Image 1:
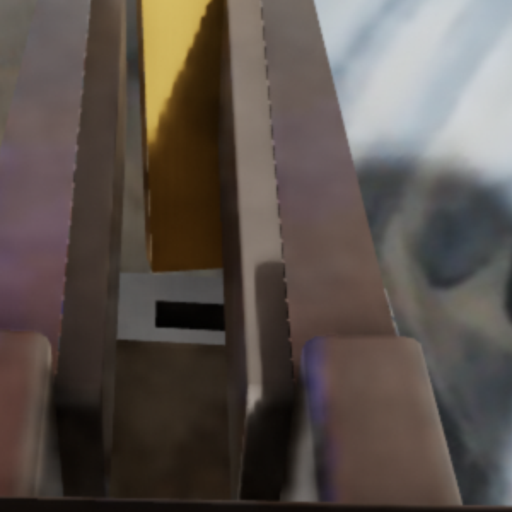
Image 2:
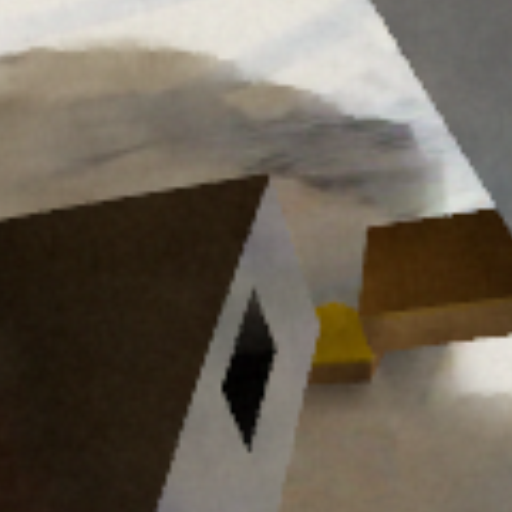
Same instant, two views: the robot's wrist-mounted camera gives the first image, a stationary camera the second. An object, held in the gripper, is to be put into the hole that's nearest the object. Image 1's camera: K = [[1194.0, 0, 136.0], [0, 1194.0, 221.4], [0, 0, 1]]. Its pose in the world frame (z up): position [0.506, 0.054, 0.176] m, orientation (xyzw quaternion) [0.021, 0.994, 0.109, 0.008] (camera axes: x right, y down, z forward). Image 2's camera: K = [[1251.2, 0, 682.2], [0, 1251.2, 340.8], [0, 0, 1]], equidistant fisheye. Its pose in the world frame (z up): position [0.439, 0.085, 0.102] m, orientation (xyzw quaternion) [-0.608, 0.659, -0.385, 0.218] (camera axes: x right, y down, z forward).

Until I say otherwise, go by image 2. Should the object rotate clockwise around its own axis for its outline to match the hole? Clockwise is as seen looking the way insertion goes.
yes

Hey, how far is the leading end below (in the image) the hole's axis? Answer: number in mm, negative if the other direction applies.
-4

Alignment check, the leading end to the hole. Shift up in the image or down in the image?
down

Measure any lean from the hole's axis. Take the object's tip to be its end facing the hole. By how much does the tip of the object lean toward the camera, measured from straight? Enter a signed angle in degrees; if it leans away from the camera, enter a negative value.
4°

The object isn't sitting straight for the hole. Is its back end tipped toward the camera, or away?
Away

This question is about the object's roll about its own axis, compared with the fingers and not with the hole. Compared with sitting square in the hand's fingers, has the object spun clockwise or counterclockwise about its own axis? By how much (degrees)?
11 degrees counterclockwise
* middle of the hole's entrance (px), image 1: [202, 316]
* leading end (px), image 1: [185, 263]
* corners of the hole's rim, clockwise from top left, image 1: [155, 300], [248, 305], [250, 332], [155, 327]
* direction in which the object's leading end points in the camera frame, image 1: [0.02, 0.89, 0.45]
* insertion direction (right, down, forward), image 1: [-0.05, 0.88, 0.48]
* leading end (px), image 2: [366, 289]
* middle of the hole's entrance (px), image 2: [250, 367]
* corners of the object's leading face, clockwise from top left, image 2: [361, 227], [373, 265], [371, 354], [358, 317]
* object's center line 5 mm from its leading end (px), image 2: [441, 279]
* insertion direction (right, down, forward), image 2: [-0.99, 0.12, 0.00]
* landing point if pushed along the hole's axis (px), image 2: [243, 306]
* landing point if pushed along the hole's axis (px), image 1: [180, 330]

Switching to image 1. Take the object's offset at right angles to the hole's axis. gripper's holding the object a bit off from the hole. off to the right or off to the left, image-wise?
to the left
